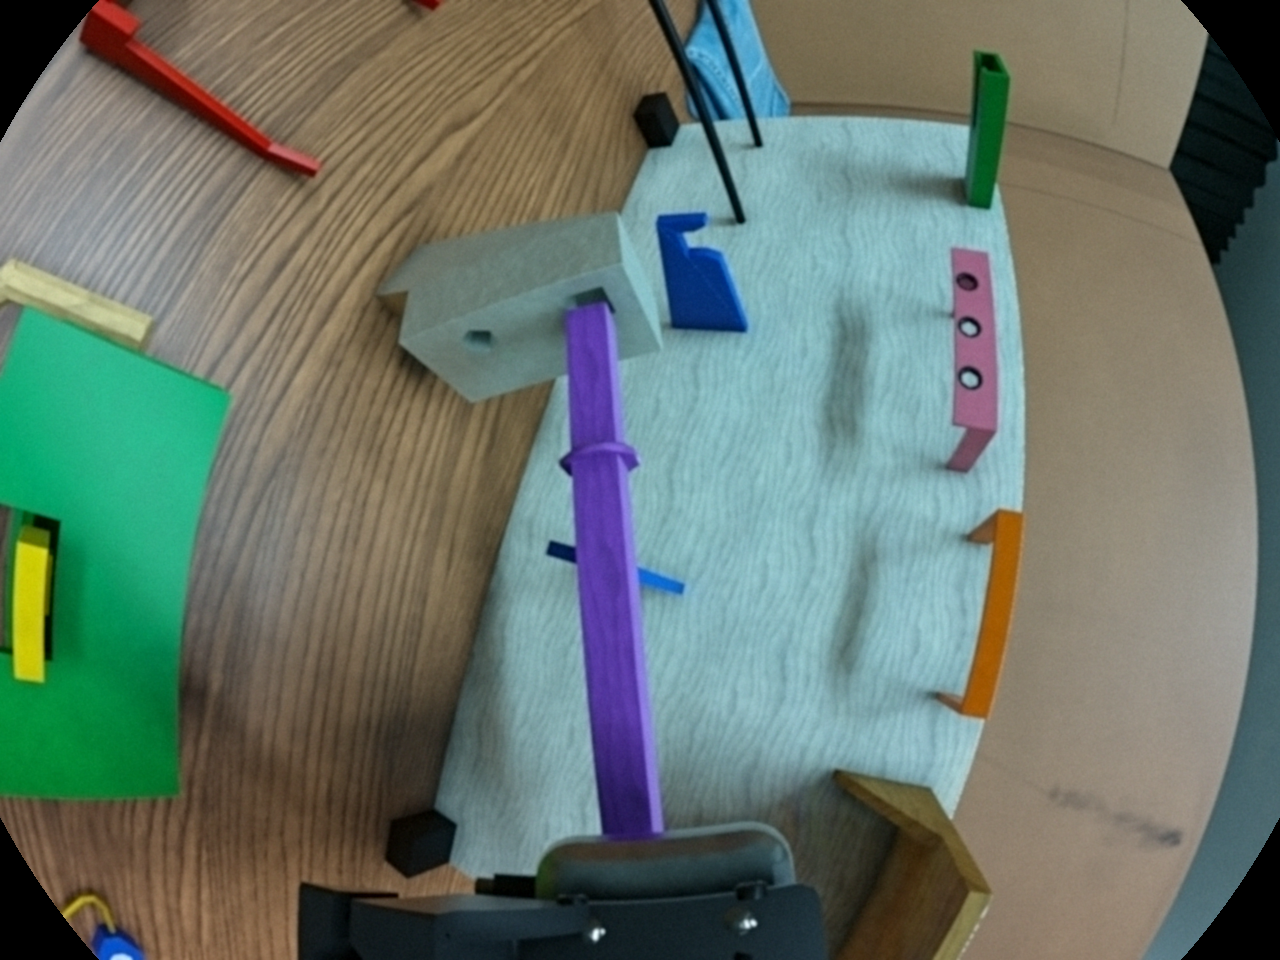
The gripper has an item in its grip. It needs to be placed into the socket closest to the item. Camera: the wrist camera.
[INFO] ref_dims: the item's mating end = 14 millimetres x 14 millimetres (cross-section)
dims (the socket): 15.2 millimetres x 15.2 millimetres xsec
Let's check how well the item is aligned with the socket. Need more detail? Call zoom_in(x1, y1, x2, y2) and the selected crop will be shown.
zoom_in(480, 230, 700, 450)
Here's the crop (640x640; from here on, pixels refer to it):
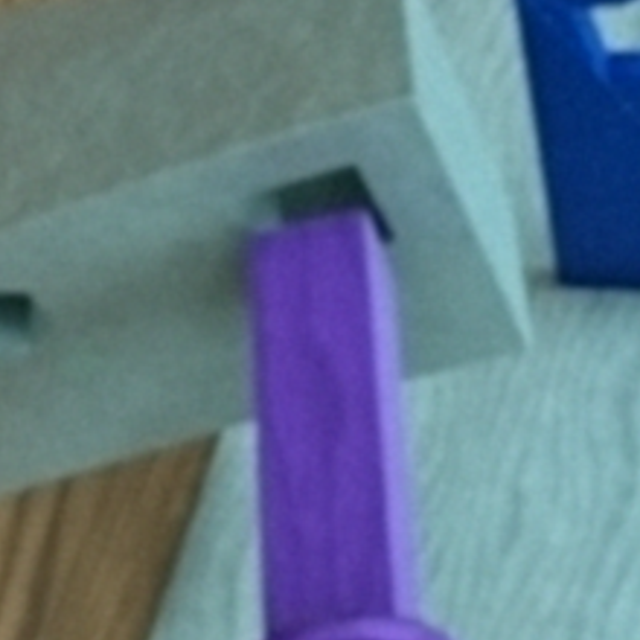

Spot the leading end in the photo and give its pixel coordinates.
[322, 255]

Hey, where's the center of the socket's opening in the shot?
[317, 219]

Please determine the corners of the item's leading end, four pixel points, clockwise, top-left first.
[249, 233], [365, 207], [392, 277], [283, 299]

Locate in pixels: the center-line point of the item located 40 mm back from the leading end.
[340, 547]

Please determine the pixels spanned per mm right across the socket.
8.4

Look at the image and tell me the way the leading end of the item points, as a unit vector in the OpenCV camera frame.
[-0.09, -0.94, 0.34]

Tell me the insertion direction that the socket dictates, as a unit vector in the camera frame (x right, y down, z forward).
[-0.10, -0.93, 0.36]

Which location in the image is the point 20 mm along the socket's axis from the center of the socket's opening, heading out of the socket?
[325, 352]

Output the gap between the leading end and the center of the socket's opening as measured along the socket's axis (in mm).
2.6 mm

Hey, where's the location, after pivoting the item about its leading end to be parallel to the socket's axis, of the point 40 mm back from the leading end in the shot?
[340, 543]

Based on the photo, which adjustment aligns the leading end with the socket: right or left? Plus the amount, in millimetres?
Left, 0.4 mm

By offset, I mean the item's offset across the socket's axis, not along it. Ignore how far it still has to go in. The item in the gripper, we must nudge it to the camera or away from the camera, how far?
To the camera, 3.6 mm.

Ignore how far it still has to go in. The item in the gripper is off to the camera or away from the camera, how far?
Away from the camera, 3.6 mm.

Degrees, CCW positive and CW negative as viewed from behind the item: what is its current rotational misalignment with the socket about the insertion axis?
-6°

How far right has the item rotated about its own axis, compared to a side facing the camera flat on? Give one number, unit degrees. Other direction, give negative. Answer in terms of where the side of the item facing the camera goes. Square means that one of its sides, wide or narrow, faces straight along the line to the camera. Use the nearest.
-13

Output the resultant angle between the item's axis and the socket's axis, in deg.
1°
